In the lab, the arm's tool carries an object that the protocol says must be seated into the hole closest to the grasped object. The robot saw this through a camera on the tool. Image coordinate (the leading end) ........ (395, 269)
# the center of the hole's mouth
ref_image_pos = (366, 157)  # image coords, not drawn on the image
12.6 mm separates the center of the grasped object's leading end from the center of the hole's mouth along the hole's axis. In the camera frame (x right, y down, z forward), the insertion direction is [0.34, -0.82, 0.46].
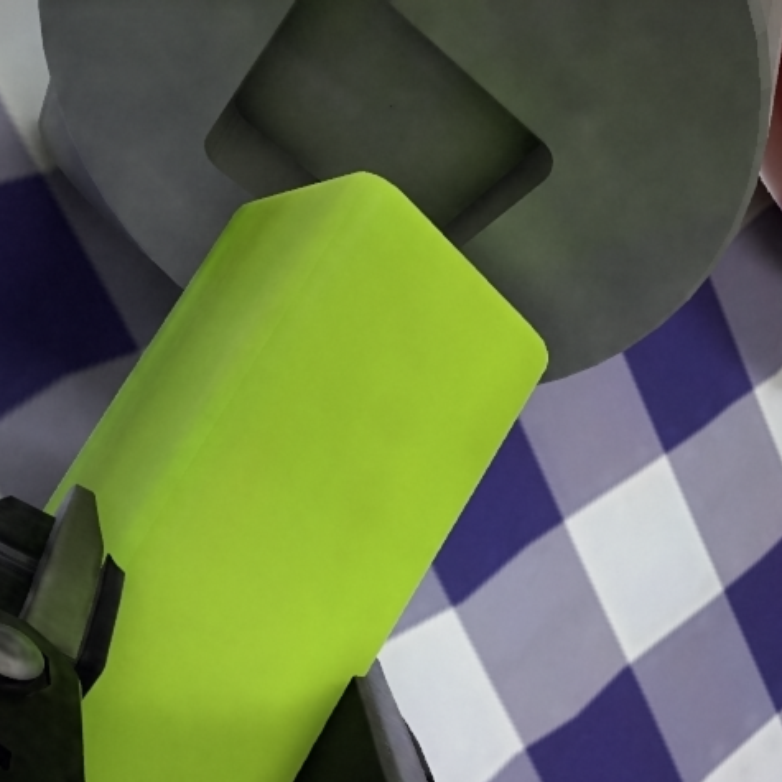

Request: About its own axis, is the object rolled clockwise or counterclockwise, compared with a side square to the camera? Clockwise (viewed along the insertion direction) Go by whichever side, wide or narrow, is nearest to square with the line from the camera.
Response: clockwise

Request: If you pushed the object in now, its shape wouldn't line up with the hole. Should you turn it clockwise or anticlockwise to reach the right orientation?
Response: Turn it anticlockwise.

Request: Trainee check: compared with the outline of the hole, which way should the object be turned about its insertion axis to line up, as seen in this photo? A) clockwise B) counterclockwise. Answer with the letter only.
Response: B

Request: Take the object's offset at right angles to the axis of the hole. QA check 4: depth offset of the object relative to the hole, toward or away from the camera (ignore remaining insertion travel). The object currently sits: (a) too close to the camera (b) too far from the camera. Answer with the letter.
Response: b

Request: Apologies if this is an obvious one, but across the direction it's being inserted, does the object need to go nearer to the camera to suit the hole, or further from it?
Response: nearer

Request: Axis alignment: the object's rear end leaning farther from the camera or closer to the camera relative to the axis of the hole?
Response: farther

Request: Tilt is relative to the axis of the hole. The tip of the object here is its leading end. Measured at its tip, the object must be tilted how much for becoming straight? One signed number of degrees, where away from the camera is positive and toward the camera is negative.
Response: +23°

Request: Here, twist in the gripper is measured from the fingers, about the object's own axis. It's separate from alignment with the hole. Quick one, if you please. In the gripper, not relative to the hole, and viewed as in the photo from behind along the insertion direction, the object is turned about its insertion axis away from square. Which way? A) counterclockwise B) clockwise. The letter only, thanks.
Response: B

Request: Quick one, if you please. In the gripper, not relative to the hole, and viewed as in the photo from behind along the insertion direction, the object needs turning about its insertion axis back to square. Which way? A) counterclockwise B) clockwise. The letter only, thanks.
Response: A

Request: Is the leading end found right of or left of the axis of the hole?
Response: right

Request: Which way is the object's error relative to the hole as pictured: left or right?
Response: Right

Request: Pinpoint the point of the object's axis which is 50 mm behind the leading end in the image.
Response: (181, 615)

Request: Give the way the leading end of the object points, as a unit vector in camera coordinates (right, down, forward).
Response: [0.52, -0.85, 0.09]

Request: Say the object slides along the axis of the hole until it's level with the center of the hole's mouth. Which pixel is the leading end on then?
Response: (423, 202)

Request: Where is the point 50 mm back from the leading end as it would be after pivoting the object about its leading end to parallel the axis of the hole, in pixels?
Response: (246, 619)
